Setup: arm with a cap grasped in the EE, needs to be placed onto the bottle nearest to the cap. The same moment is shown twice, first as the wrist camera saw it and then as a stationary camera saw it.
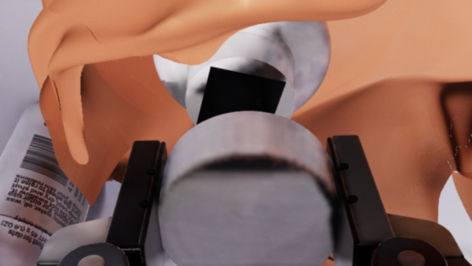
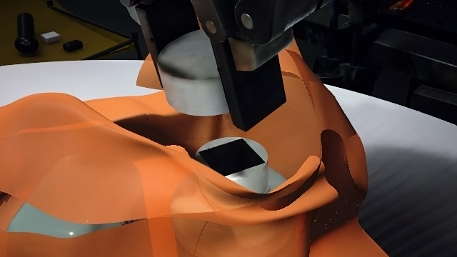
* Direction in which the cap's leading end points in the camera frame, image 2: [0.15, 0.79, 0.59]
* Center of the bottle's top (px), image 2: [230, 157]
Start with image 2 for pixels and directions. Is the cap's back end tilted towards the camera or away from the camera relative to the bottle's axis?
Towards
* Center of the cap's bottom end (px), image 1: [248, 182]
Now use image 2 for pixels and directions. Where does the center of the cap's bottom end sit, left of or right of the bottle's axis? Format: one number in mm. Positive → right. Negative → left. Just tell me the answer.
-4.1
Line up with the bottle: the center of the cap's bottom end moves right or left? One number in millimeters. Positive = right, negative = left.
4.1
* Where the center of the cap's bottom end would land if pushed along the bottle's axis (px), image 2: [220, 157]
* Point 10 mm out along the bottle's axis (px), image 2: [229, 137]
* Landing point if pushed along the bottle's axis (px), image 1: [249, 94]
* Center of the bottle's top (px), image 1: [239, 103]
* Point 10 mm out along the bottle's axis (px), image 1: [239, 126]
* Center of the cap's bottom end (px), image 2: [215, 85]
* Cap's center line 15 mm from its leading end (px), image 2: [208, 51]
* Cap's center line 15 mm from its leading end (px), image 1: [248, 228]
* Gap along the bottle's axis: 33.8 mm
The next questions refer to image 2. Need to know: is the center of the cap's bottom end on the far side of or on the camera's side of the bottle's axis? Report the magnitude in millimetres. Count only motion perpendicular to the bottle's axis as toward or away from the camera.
Far side, 0.3 mm
